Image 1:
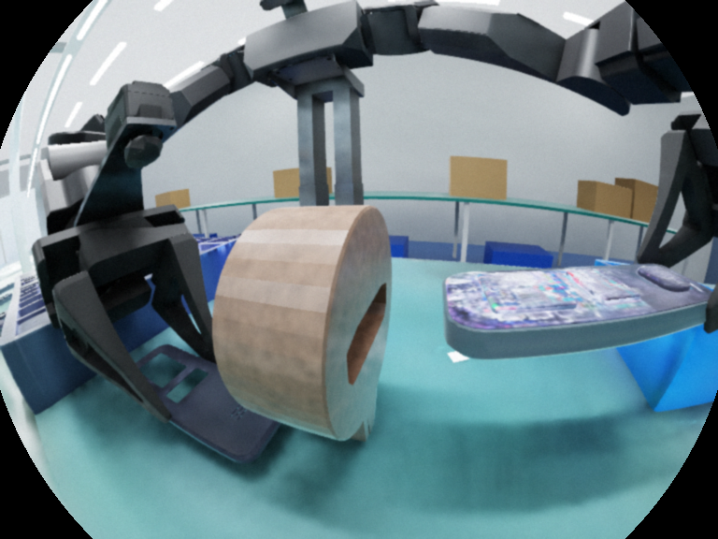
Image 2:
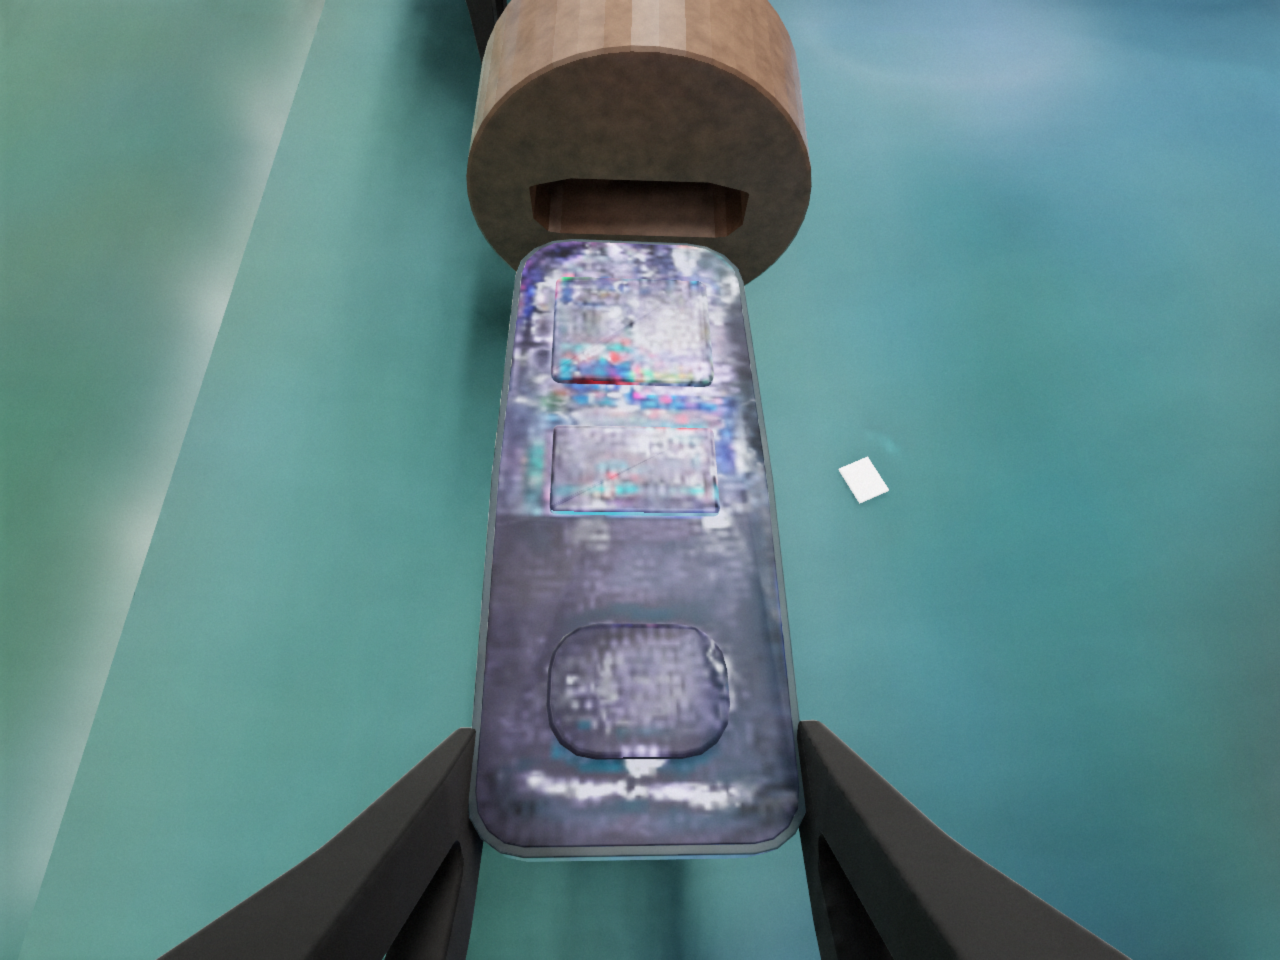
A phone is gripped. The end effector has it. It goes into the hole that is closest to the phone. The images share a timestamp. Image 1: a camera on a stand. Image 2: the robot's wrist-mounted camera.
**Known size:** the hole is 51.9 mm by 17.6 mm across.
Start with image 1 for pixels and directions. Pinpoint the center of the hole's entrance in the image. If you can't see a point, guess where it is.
(371, 325)
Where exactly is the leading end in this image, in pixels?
(443, 307)
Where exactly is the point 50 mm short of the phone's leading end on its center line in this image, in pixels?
(582, 299)
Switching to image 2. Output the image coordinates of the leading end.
(629, 255)
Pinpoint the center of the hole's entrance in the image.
(638, 209)
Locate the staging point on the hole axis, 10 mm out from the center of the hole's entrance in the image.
(638, 240)
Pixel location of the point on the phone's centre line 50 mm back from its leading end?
(632, 449)
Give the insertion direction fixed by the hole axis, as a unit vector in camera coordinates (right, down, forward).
[0.01, -0.91, 0.42]
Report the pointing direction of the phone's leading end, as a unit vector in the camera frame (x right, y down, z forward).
[-0.02, -0.86, 0.51]
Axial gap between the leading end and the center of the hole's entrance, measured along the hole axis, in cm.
2.40 cm
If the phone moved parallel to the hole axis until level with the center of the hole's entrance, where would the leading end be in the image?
(630, 174)
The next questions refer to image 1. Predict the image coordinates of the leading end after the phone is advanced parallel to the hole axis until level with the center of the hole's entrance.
(369, 301)
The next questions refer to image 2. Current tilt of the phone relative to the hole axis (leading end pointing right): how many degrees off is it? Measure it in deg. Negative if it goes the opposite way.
-1
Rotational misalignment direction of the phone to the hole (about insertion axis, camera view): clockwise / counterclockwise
clockwise
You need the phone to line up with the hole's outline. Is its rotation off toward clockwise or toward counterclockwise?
It's off toward clockwise.
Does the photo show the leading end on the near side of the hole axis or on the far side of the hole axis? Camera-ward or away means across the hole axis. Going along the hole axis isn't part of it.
near side
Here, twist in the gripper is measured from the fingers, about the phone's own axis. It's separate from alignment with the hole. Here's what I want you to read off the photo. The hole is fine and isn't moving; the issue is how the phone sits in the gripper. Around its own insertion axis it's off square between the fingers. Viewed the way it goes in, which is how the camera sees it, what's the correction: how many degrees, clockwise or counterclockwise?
5 degrees counterclockwise
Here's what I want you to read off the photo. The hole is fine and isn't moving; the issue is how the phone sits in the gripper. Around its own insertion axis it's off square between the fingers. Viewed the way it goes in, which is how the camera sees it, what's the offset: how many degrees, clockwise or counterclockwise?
5 degrees clockwise
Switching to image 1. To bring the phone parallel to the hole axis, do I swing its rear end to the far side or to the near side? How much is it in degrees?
far side, 2 degrees
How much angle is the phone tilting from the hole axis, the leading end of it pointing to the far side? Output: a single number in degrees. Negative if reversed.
2
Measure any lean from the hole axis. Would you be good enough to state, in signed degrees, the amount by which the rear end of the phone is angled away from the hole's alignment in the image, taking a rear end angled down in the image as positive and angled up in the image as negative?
-6°
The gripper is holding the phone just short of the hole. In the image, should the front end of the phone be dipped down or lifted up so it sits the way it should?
up
